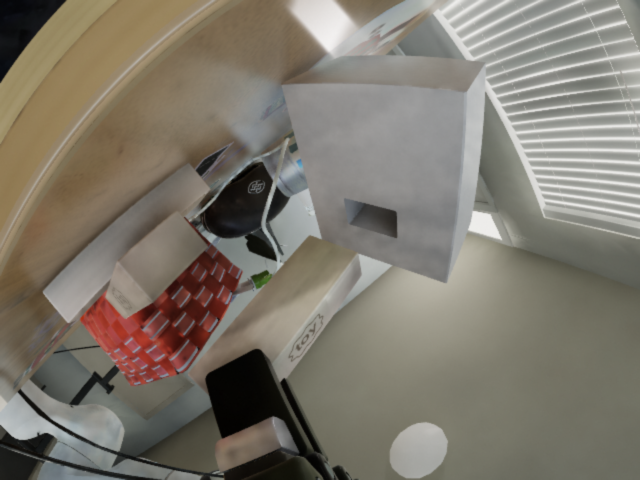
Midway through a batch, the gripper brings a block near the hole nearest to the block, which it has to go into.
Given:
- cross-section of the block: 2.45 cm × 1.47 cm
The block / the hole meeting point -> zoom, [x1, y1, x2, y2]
[240, 140, 500, 400]
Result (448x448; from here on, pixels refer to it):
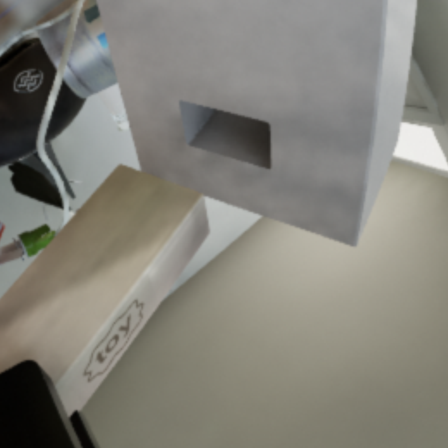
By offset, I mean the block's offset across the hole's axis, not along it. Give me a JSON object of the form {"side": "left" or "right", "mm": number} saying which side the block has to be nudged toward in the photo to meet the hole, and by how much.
{"side": "right", "mm": 2}
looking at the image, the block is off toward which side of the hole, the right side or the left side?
the left side
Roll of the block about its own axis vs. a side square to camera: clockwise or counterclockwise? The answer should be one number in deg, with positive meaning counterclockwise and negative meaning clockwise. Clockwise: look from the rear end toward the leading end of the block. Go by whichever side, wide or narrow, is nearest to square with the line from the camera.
32
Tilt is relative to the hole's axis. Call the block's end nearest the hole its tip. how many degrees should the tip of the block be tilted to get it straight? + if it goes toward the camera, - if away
-2°
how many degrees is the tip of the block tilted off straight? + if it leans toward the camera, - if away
+2°
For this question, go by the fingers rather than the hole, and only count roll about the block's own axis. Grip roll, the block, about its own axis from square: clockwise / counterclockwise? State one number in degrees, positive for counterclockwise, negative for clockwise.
-5
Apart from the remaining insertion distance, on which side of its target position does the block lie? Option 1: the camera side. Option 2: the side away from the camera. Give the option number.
2
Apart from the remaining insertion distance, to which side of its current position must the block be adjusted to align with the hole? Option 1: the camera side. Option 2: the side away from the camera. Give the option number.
1
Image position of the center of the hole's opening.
(225, 134)
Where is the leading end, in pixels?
(165, 197)
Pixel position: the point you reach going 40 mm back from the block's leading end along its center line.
(63, 324)
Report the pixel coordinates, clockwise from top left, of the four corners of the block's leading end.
(119, 162), (204, 192), (211, 232), (131, 200)
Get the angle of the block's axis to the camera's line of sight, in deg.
60 degrees
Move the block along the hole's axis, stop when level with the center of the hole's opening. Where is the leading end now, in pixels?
(204, 146)
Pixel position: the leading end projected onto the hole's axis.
(185, 187)
